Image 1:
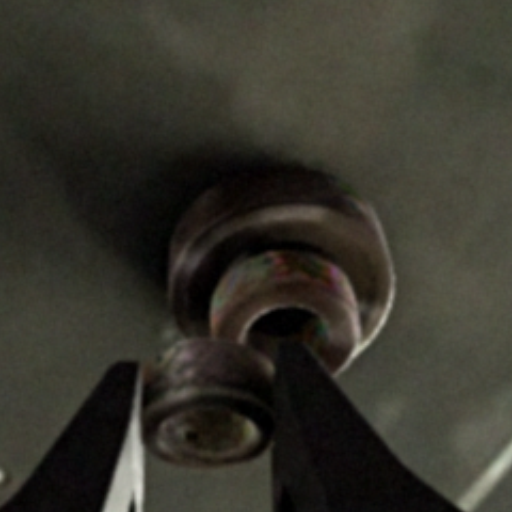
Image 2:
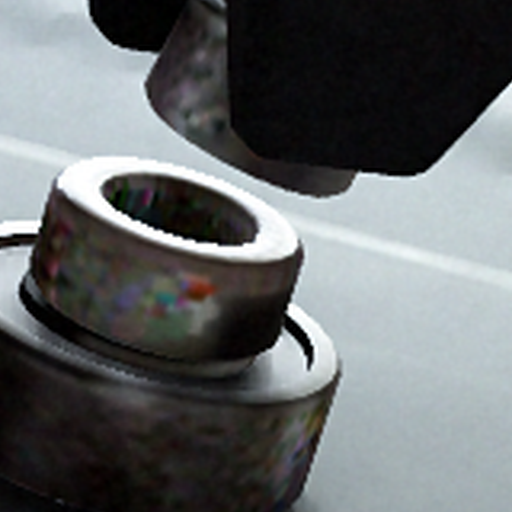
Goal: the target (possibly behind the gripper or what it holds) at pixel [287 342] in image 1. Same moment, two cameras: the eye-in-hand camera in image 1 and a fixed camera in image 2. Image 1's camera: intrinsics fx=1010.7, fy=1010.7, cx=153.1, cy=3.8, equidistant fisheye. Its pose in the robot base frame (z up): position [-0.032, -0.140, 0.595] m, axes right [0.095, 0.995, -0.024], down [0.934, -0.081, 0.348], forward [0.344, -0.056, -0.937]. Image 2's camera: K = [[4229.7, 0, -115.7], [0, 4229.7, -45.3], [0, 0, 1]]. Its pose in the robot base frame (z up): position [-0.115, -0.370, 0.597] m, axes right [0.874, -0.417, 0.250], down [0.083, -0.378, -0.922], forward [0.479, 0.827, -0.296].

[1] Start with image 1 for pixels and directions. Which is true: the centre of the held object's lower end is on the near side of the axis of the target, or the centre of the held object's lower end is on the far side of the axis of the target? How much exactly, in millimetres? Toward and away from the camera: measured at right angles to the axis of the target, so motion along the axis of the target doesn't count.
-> near side, 3.9 mm

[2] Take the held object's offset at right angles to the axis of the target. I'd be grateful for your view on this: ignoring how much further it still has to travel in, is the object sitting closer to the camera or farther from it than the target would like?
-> closer

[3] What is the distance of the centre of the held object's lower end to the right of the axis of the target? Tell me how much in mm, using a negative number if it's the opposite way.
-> -10.0

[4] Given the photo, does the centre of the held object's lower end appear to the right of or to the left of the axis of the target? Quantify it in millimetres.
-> left, 10.0 mm

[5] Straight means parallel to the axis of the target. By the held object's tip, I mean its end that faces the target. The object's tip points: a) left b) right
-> b

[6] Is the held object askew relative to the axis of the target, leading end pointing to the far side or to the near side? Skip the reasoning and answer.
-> near side

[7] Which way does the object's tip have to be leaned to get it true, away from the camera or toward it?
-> Away
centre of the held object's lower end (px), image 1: (207, 375)
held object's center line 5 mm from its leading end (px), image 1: (207, 409)
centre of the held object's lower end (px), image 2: (241, 145)
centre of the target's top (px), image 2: (180, 208)
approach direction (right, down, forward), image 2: [-0.25, 0.92, 0.30]
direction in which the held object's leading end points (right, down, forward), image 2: [-0.43, 0.88, 0.22]
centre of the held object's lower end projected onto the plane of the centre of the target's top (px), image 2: (204, 267)
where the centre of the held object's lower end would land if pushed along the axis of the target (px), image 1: (205, 326)

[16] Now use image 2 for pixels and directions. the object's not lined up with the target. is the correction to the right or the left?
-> to the left

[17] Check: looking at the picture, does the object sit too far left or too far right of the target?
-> Too far right
